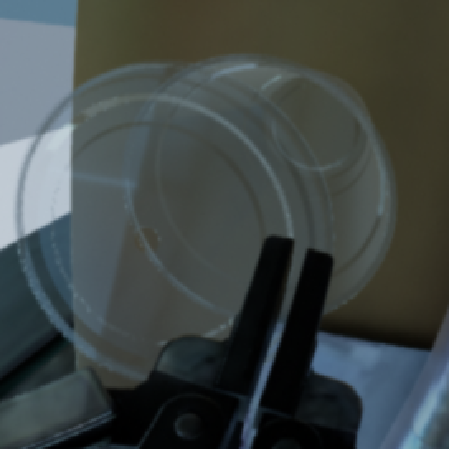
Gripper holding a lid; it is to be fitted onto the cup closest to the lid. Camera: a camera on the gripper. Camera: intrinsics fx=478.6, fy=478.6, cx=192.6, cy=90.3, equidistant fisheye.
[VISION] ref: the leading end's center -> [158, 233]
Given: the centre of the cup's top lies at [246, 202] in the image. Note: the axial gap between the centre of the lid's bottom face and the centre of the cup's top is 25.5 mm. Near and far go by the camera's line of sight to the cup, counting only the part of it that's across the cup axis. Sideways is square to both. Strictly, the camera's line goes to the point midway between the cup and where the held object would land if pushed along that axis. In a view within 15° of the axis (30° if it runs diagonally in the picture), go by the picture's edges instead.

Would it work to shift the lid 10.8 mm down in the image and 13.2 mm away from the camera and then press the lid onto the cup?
Not yet. That move goes the wrong way. Tilt the lid's back end 3° down in the image and 13° away from the camera, pivoting on its leading end. Move the lid 10.8 mm down in the image and 13.2 mm towards the camera. Then slide it straight on.
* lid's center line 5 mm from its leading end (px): [150, 237]
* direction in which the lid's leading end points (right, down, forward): [0.32, 0.05, 0.95]
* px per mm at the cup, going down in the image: 3.2
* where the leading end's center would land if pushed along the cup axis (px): [197, 202]
